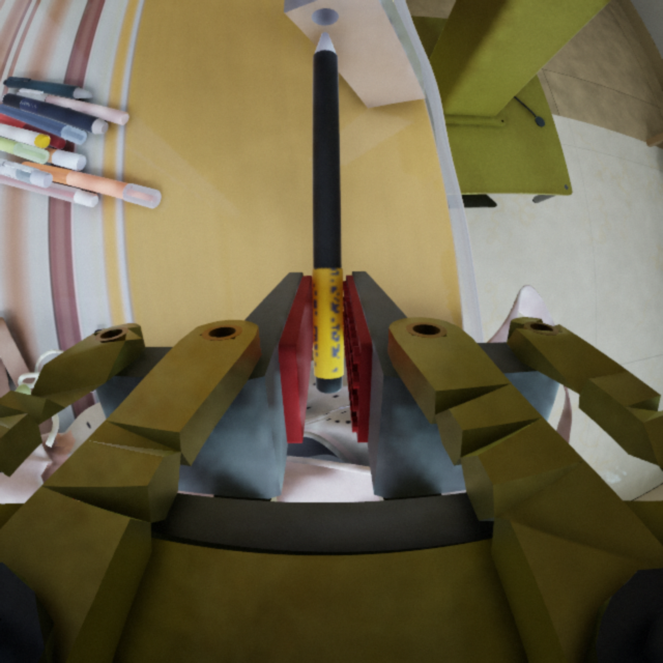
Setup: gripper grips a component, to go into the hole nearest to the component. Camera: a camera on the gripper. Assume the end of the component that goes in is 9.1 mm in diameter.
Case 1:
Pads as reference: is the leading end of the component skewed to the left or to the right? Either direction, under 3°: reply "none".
none
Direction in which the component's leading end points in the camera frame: [-0.01, -0.99, -0.15]
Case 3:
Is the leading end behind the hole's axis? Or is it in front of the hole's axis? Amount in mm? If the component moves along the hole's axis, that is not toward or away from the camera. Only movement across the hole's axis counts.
Behind, 8.3 mm
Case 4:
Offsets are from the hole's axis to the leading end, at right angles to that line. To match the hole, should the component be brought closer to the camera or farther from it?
Closer
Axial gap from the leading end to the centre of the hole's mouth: 0.7 mm
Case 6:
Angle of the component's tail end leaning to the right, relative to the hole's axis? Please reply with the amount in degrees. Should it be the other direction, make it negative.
-1.1
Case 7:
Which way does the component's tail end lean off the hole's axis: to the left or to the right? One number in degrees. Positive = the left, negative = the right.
1.1
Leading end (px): (325, 32)
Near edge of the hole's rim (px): (324, 8)
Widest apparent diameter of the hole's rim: 27 px
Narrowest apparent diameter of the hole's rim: 17 px
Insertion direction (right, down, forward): [-0.03, -0.99, -0.11]
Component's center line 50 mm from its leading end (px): (326, 139)
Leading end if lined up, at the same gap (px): (325, 18)
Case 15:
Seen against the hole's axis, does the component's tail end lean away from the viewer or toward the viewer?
Away
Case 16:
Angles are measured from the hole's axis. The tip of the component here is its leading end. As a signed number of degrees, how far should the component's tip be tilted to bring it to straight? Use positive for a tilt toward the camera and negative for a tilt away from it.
-2.3°
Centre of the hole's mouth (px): (325, 17)
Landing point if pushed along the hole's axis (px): (325, 31)
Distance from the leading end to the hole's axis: 8.3 mm
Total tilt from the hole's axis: 2.6°
